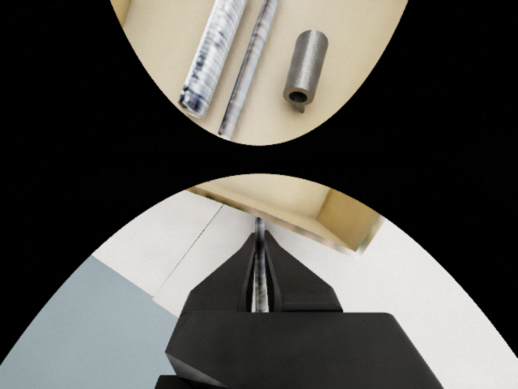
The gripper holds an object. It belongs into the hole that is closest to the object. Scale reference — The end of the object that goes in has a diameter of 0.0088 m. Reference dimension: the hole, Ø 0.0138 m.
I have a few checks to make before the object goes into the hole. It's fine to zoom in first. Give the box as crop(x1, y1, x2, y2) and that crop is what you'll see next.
crop(180, 60, 450, 330)
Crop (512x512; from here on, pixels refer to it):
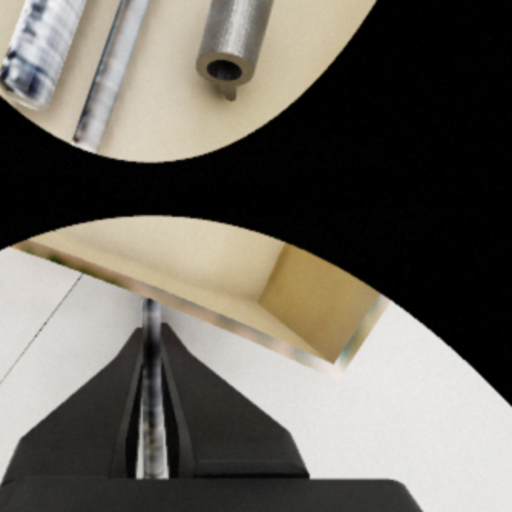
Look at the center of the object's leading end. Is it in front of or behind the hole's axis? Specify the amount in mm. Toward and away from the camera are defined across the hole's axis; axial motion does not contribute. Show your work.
Leading end at x=150, y=297, hole at x=224, y=70
Gap along the axis ≈ 95.9 mm
Pushed straight in, it lands at x=207, y=76
Its miss has a component of 9.4 px away from the viewer
Scale that way ≈ 1.38 px/mm
Offset = 9.4 / 1.38 = 6.8 mm
Answer: behind, 6.8 mm
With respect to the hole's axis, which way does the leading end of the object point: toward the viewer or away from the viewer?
away
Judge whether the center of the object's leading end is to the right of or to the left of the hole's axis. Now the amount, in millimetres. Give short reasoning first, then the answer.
Leading end at x=150, y=297, hole at x=224, y=70
Gap along the axis ≈ 95.9 mm
Pushed straight in, it lands at x=207, y=76
Its miss has a component of 15.0 px to the left
Scale that way ≈ 2.49 px/mm
Offset = 15.0 / 2.49 = 6.0 mm
Answer: left, 6.0 mm
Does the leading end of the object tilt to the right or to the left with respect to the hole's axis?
left
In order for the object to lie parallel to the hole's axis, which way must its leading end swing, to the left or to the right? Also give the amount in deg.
right, 15°
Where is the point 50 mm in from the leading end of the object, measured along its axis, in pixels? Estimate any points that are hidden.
x=152, y=409
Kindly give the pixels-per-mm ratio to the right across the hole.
2.6
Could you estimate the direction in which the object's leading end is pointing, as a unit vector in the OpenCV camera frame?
[-0.02, -1.00, -0.02]
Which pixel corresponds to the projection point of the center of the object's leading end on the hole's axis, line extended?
x=163, y=304
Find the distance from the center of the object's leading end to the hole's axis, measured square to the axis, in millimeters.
9.1 mm
